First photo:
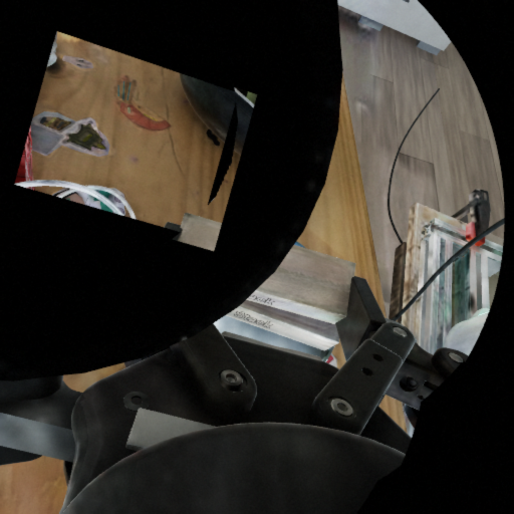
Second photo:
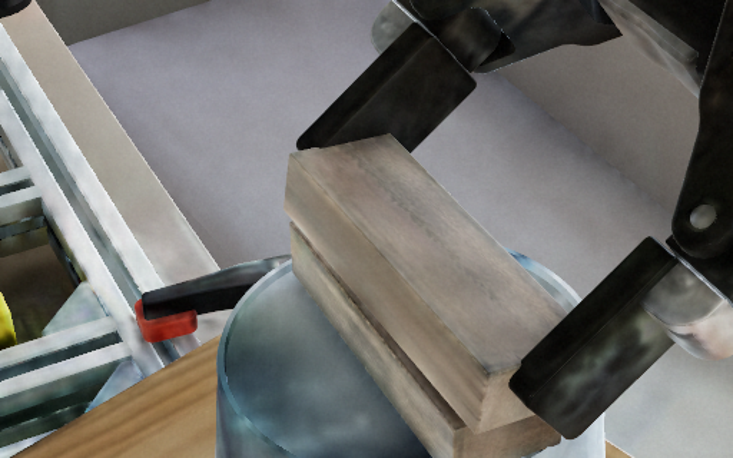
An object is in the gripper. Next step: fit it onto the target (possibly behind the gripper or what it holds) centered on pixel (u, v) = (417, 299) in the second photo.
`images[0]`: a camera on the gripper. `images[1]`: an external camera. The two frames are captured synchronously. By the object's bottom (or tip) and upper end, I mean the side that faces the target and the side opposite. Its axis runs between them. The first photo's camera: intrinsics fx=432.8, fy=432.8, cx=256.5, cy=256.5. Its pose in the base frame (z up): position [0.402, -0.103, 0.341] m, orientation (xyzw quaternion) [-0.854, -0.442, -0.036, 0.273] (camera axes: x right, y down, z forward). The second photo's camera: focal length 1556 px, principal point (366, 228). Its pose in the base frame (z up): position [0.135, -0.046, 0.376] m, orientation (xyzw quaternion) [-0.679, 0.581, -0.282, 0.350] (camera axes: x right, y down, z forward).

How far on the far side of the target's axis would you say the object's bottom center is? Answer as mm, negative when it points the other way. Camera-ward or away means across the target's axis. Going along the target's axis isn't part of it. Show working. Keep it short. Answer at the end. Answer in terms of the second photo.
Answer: The second photo: bottom at (423, 299), target at (417, 299)
The first photo: bottom at (258, 275), target at (267, 290)
Let g be the gap along the axis, d the offset away from the second photo's camera, and s the offset to the right in the second photo
s ≈ 1.2 mm
In the second photo it looks -0.1 mm out along the axis: 0.77 g + 0.63 d = -0.1
In the first photo it looks -7.2 mm across the axis (right is positive): 1.0 d - 0.07 s = -7.2
Solving: g = 5.7 mm, d = -7.1 mm
Answer: -7.1
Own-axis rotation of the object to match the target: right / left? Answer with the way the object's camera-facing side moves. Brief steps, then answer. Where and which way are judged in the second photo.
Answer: Across its bottom, its midline runs from (370, 314) to (473, 285)
Matched to the target, that would run from (368, 311) to (475, 287)
So it's rolled about 4° right
Answer: Left
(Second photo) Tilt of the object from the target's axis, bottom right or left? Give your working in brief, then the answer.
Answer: Bottom at (423, 299)
10 mm back along its center line: (429, 259)
If it were straight, that would be at (422, 259)
The difference has a component of 7.0 px right
At about 5.09 px/mm, that's 7.0 / 5.09 = 1.4 mm
Its upper end leans asin(1.4 / 10) = 8° that way, so its bottom points left
Answer: Left
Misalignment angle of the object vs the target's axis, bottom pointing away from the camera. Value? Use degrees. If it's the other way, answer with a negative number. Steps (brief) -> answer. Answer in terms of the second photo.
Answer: If it were straight, the object would be seen about 51° from end-on
It's seen about 52° from end-on
Its upper end leans 52 - 51 = 1° farther from the camera, so its bottom points closer to the camera
Answer: -1
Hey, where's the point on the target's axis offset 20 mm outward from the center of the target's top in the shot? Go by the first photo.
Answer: (283, 272)
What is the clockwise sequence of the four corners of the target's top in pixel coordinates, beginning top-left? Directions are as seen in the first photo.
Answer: (196, 236), (347, 294), (340, 344), (177, 285)
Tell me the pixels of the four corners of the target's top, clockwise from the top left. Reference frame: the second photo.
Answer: (285, 220), (387, 188), (568, 389), (453, 433)
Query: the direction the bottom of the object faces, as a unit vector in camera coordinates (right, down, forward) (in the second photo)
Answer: [-0.12, 0.80, 0.58]
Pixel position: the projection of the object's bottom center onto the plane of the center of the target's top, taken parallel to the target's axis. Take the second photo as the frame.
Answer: (423, 321)
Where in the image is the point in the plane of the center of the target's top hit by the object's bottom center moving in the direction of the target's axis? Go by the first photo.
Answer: (254, 280)
